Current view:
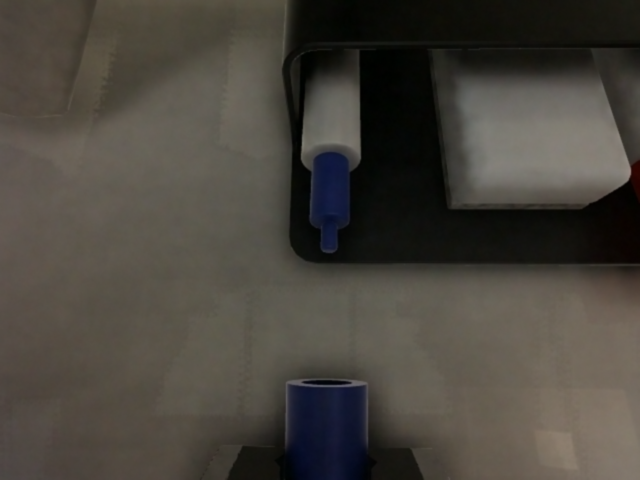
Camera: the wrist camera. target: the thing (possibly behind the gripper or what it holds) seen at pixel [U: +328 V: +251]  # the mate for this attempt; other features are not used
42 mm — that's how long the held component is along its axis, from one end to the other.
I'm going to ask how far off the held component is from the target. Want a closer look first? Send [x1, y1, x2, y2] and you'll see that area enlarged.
[150, 140, 490, 480]
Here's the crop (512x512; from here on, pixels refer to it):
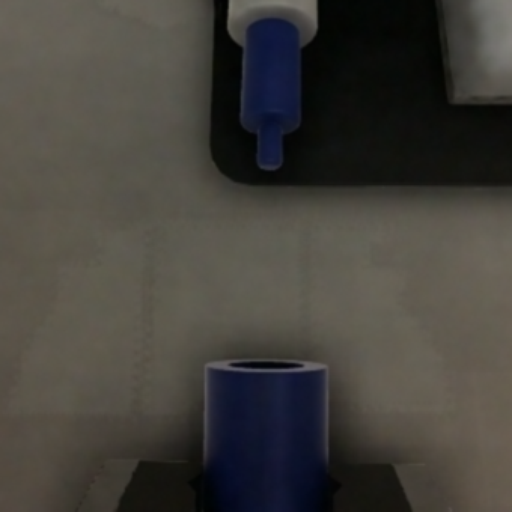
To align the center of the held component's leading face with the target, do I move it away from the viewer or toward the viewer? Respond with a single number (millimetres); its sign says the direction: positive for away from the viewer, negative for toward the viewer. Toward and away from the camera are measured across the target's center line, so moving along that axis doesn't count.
0.0
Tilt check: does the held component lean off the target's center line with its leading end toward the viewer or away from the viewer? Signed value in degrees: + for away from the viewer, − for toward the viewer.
-2.8
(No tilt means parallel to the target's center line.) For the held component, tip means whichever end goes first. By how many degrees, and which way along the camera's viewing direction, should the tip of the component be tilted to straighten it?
2.8° away from the camera
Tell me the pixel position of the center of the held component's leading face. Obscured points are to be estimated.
[266, 365]
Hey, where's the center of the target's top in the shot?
[269, 167]
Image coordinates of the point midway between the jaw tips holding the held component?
[265, 504]
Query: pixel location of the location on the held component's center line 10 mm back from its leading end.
[266, 436]
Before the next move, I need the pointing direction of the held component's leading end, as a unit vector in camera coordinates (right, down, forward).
[0.01, -0.96, 0.29]
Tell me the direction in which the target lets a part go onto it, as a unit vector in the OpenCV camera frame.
[0.01, -0.94, 0.34]
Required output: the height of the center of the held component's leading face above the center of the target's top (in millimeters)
32.4
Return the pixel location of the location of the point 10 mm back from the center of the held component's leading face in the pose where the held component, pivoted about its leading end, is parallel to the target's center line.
[265, 437]
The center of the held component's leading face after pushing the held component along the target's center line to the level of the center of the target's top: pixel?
[267, 167]
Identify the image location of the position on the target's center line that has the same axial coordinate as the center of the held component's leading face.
[268, 365]
